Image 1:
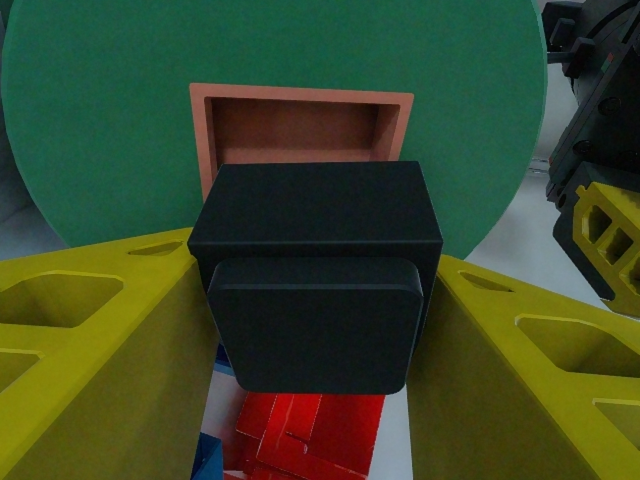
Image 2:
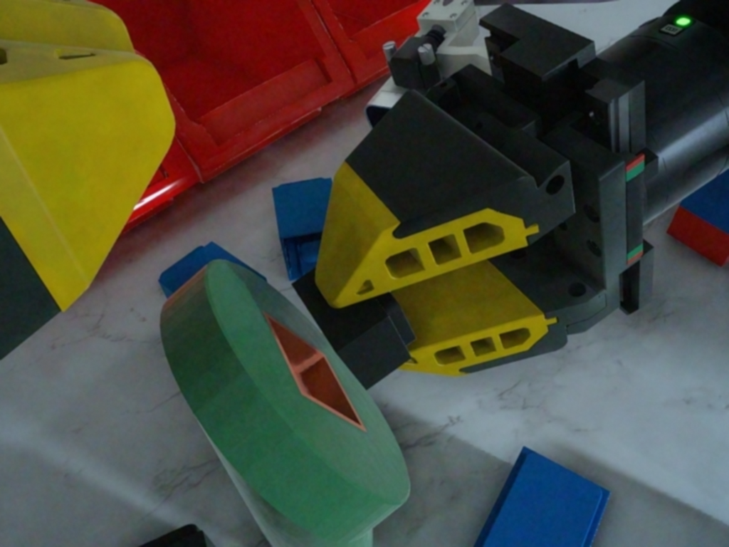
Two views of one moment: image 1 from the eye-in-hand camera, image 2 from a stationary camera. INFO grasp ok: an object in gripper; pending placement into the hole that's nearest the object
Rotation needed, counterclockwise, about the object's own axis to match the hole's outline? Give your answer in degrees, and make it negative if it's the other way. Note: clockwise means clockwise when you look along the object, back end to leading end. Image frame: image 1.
-8
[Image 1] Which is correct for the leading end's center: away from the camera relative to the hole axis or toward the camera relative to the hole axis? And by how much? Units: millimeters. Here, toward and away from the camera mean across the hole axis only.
away, 5 mm
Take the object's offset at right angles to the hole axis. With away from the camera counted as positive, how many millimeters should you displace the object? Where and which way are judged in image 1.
-5 mm
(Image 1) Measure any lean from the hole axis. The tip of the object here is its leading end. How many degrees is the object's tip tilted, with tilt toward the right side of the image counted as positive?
10°
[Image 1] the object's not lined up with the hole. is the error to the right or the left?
to the right
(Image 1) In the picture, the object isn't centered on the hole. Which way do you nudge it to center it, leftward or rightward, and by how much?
Leftward, 2 mm
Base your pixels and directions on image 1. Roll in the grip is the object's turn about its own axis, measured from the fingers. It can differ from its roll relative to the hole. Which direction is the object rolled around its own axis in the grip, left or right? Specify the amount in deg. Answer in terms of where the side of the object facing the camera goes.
left, 7°
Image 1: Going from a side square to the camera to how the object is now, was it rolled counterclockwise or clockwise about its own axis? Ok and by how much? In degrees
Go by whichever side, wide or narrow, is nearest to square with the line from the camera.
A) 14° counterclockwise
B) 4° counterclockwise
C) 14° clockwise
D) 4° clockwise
B
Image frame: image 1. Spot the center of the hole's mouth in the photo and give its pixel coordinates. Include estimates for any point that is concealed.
(300, 185)
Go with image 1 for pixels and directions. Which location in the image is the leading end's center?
(322, 236)
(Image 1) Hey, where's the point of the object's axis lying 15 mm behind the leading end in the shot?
(319, 299)
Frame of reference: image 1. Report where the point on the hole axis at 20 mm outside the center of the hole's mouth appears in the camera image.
(314, 253)
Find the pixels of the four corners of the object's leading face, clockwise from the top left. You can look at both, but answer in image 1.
(220, 163), (419, 159), (399, 292), (252, 291)
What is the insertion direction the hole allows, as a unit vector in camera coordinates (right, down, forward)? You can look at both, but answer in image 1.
[-0.14, -0.64, 0.75]
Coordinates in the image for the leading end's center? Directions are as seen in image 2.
(329, 338)
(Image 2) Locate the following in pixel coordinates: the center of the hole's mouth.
(314, 371)
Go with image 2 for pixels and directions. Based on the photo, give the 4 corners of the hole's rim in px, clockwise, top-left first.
(267, 316), (323, 356), (361, 426), (303, 391)
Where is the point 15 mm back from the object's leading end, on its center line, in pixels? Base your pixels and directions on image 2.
(366, 312)
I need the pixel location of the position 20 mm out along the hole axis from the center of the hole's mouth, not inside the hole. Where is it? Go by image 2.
(360, 333)
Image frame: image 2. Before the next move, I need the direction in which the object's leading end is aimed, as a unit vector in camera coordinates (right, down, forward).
[-0.82, 0.57, -0.07]
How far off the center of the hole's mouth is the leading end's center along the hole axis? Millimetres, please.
11 mm
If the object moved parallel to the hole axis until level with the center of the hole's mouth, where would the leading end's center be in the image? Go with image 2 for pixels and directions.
(304, 358)
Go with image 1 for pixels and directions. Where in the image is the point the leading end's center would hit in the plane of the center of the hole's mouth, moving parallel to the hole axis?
(314, 203)
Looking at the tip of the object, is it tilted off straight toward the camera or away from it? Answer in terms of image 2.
Toward
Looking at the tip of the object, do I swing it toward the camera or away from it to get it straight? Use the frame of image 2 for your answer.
Away
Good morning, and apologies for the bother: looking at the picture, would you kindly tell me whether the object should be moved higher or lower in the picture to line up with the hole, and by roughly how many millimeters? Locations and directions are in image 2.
Lower, by 5 mm
